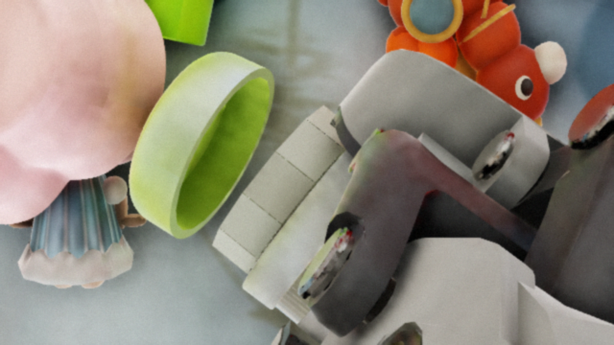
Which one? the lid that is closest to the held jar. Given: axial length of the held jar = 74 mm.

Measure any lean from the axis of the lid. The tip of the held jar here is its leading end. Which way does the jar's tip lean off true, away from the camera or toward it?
Toward
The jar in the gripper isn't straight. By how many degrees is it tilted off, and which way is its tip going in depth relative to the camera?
6°, tip toward the camera
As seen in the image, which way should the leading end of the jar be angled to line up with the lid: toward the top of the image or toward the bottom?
bottom
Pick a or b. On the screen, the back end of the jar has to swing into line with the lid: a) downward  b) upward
b
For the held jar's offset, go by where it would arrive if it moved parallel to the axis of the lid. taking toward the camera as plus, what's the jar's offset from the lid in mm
+10.7 mm
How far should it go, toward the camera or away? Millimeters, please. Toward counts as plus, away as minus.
-10.7 mm
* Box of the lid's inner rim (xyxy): [176, 79, 269, 229]
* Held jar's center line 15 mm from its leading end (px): [327, 221]
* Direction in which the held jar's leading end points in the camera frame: [-0.78, -0.62, 0.08]
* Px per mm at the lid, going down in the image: 4.4
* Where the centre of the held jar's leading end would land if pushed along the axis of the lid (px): [213, 145]
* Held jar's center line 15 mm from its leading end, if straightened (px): [333, 210]
